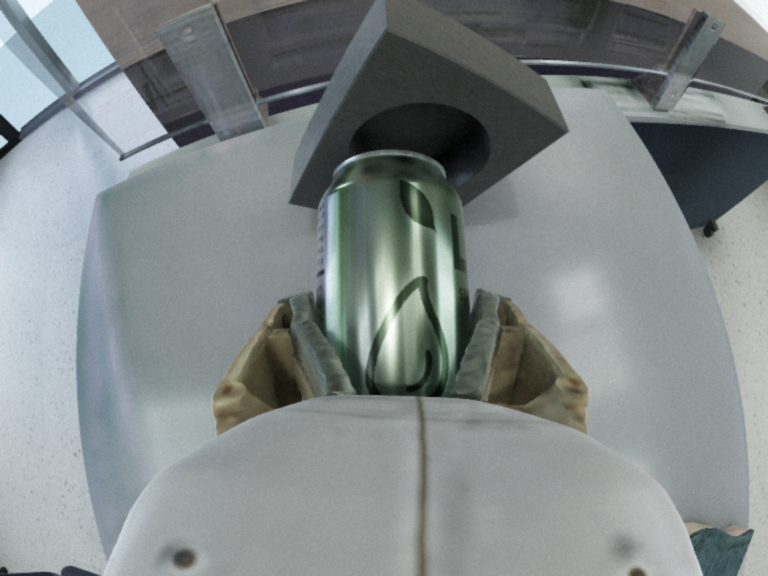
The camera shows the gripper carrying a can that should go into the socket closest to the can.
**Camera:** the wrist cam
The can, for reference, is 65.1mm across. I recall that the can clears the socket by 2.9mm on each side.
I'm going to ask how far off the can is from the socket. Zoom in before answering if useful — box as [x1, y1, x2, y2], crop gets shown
[200, 30, 630, 460]
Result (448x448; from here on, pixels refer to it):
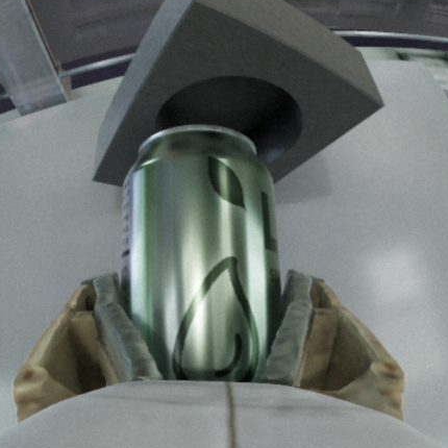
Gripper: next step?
Tilt the can's tail end 9° nearer to the camera, pivoting on its leading end. Shift the can 15.7 mm to the right. Then guide it straight in.
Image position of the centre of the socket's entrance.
(229, 130)
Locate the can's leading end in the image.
(197, 154)
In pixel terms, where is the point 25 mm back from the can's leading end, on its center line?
(198, 206)
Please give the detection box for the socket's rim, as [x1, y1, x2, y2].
[154, 75, 303, 171]
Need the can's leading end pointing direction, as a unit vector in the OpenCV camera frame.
[-0.02, -0.99, 0.16]
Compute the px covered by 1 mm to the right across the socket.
2.1
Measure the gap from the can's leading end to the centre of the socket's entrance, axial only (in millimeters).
14.6
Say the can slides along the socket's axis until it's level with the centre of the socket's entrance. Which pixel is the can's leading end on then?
(196, 130)
